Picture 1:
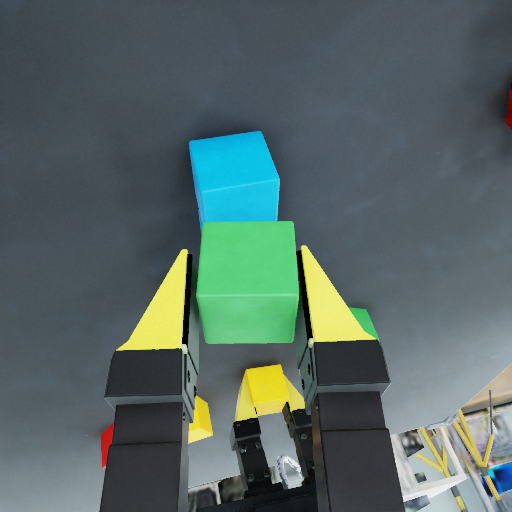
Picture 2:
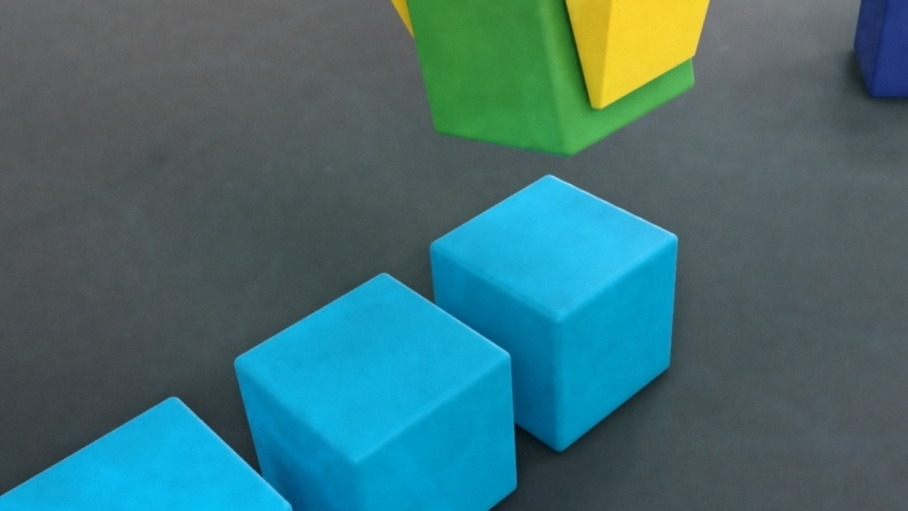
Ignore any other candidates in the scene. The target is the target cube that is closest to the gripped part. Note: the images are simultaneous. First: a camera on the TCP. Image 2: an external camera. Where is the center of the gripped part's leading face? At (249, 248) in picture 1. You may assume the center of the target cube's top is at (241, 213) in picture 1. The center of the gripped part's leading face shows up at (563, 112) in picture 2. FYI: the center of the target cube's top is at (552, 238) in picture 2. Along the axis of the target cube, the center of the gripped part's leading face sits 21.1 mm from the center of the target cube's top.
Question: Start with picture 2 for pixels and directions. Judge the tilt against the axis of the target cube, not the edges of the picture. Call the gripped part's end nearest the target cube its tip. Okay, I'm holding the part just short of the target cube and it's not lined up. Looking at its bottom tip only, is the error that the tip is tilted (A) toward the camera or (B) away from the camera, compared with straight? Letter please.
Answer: A
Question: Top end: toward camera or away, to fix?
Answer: toward
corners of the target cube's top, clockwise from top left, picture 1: (199, 192), (281, 179), (277, 231), (206, 244)
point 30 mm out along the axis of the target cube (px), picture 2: (549, 76)
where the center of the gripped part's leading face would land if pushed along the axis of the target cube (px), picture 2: (564, 221)
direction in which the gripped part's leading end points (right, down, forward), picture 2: [0.21, 0.88, 0.42]
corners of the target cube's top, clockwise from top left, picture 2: (425, 242), (548, 170), (682, 234), (557, 321)
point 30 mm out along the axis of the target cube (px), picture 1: (260, 275)
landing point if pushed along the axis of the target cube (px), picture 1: (236, 205)
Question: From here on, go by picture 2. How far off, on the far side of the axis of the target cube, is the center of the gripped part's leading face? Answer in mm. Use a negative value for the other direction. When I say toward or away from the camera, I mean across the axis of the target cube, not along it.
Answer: 5.0
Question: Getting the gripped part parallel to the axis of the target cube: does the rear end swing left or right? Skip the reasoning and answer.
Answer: right
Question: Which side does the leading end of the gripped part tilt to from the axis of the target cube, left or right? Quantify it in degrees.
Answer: right, 8.7°
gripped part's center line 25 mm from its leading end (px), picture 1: (248, 309)
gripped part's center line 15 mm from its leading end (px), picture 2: (547, 20)
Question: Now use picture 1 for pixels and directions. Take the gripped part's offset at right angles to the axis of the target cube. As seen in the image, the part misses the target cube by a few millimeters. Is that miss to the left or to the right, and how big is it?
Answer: To the left, 1.0 mm
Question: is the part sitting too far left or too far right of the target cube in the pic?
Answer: too far left
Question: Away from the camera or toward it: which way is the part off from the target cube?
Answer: toward
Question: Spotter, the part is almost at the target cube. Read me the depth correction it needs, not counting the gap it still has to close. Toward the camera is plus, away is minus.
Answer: -5.3 mm
